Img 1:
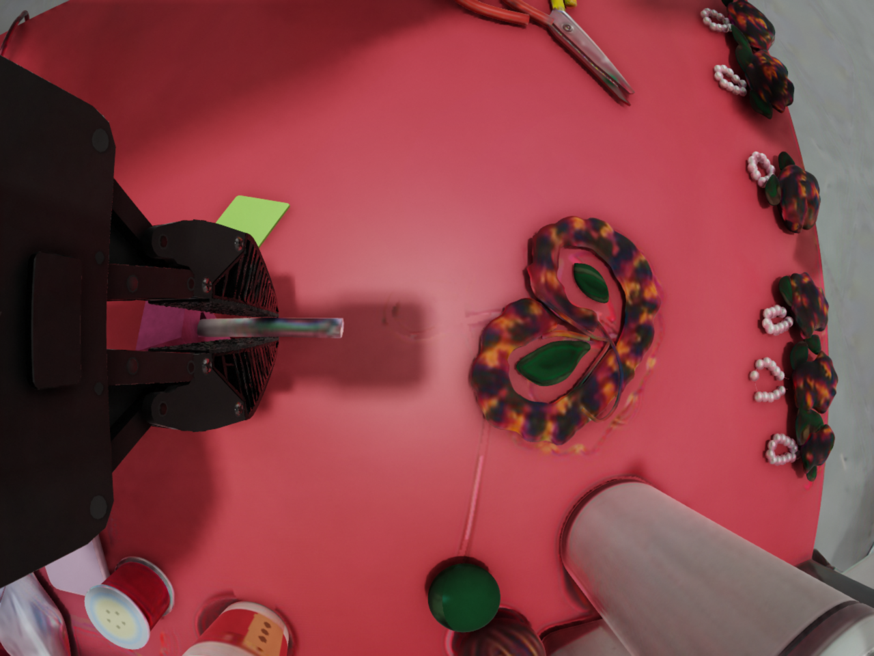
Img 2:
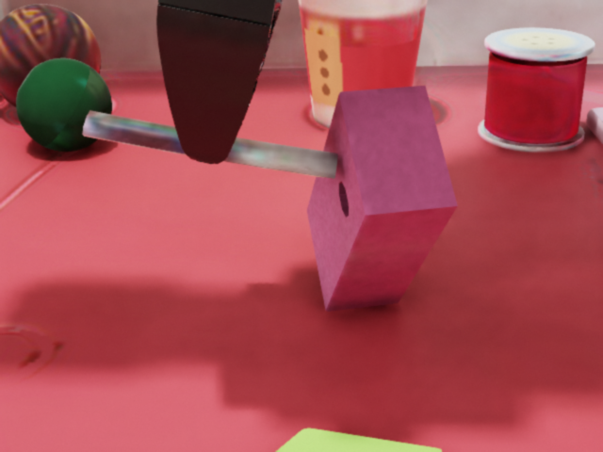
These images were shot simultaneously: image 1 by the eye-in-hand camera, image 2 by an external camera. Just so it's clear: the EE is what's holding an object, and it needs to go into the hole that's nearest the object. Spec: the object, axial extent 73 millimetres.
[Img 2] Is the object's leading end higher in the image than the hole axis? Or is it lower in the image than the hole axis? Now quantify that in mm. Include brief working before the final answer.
Leading end at (336, 166), hole at (343, 199)
Gap along the axis ≈ 1.5 mm
Pushed straight in, it lands at (341, 165)
Its miss has a component of 33.5 px up in the image
Scale that way ≈ 3.46 px/mm
Offset = 33.5 / 3.46 = 9.7 mm
Answer: 9.7 mm higher
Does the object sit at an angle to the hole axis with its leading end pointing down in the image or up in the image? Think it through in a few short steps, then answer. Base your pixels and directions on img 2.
Leading end at (336, 166)
50 mm back along its center line: (164, 136)
If it were straight, that would be at (161, 182)
The difference has a component of 46.3 px up in the image
At about 3.55 px/mm, that's 46.3 / 3.55 = 13.0 mm
Its tail end leans asin(13.0 / 50) = 15° that way, so its leading end points down in the image
Answer: down
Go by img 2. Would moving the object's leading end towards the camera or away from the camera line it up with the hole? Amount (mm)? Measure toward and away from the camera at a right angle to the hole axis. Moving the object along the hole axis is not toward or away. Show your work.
Img 2: leading end at (336, 166), hole at (343, 199)
Img 1: leading end at (200, 327), hole at (203, 323)
Let g be the gap along the axis, d the offset away from img 2's camera, and s the offset downward in img 2
s ≈ -9.7 mm
In img 2 it looks 1.2 mm out along the axis: 0.97 g + 0.23 d = 1.2
In img 1 it looks 1.7 mm across the axis (down is positive): 0.96 d - 0.29 s = 1.7
Solving: g = 1.5 mm, d = -1.2 mm
Answer: 1.2 mm away
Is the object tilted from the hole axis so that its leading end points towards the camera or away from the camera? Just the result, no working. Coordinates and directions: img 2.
towards
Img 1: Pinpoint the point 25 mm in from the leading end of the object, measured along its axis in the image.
(244, 328)
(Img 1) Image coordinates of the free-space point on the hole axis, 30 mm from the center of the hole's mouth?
(257, 307)
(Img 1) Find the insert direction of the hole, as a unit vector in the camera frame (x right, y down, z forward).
[-0.96, 0.25, -0.09]
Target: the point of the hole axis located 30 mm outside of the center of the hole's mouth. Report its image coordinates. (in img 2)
(241, 209)
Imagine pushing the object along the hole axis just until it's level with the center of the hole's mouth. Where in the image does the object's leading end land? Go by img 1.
(197, 328)
